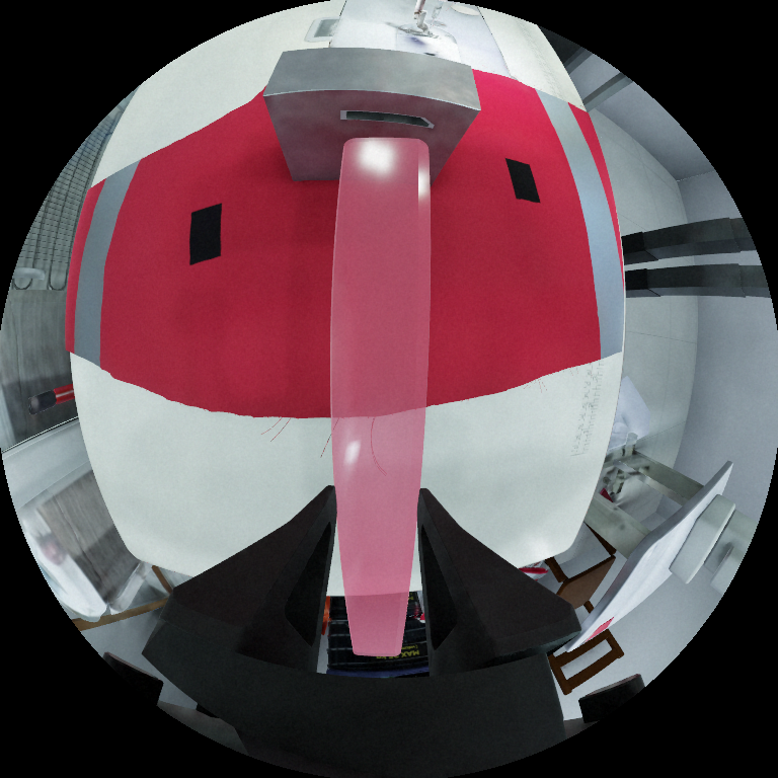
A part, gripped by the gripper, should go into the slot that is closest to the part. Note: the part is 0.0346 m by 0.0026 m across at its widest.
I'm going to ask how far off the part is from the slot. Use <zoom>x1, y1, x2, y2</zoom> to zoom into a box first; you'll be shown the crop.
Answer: <zoom>130, 0, 560, 430</zoom>
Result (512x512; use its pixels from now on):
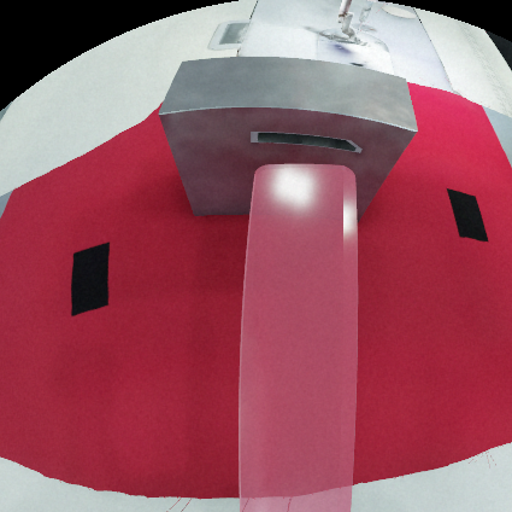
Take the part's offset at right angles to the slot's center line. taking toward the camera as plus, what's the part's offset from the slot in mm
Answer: +3.2 mm
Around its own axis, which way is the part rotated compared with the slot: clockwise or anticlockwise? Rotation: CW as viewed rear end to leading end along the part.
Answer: anticlockwise
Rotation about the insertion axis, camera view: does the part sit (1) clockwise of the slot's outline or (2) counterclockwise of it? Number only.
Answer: 2
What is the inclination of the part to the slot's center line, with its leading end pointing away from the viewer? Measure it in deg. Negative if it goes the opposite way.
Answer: 1.3
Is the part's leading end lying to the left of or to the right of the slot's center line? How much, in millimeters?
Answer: left, 0.4 mm
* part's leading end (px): [305, 166]
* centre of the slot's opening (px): [307, 140]
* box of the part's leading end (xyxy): [259, 163, 350, 170]
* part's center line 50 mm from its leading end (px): [301, 285]
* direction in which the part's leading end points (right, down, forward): [0.03, -0.98, -0.18]
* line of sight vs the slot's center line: 44.1 degrees
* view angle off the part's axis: 47.4 degrees
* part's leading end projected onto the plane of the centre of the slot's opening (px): [307, 134]
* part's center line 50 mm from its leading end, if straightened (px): [300, 286]
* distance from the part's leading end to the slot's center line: 3.3 mm
